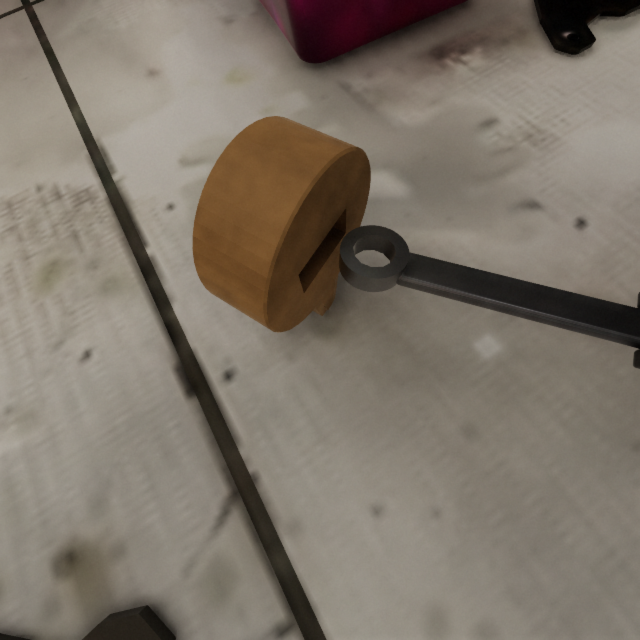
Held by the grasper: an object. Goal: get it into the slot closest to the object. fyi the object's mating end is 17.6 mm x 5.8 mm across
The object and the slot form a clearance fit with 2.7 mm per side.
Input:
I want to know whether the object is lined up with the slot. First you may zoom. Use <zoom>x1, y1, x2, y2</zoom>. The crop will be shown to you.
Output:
<zoom>260, 110, 640, 490</zoom>
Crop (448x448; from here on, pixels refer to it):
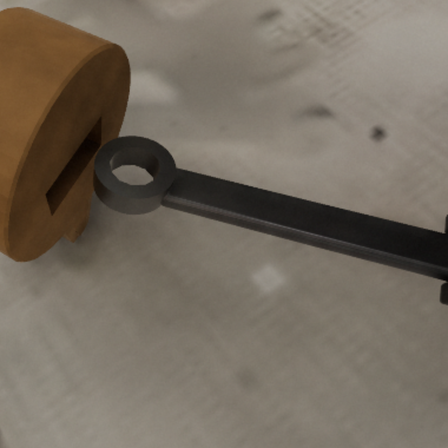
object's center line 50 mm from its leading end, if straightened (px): x=316, y=276
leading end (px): x=95, y=164
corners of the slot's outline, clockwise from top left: x=101, y=114, x=101, y=144, x=51, y=216, x=45, y=194
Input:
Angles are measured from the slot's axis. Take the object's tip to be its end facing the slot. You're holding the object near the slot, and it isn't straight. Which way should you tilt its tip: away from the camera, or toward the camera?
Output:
away
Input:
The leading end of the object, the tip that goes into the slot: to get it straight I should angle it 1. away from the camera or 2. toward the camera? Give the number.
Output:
1
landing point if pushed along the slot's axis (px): x=79, y=157
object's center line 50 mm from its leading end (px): x=330, y=222
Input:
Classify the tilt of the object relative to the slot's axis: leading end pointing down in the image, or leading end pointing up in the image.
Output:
down
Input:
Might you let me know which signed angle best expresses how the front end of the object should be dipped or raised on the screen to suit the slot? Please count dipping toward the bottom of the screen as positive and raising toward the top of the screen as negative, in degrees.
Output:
-13°
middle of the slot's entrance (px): x=76, y=167
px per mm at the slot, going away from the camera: 1.4
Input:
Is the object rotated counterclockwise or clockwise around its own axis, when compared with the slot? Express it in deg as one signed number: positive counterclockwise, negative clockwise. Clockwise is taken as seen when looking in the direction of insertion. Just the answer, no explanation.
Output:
-11
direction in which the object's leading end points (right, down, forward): [-0.95, -0.27, 0.16]
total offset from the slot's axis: 2.5 mm
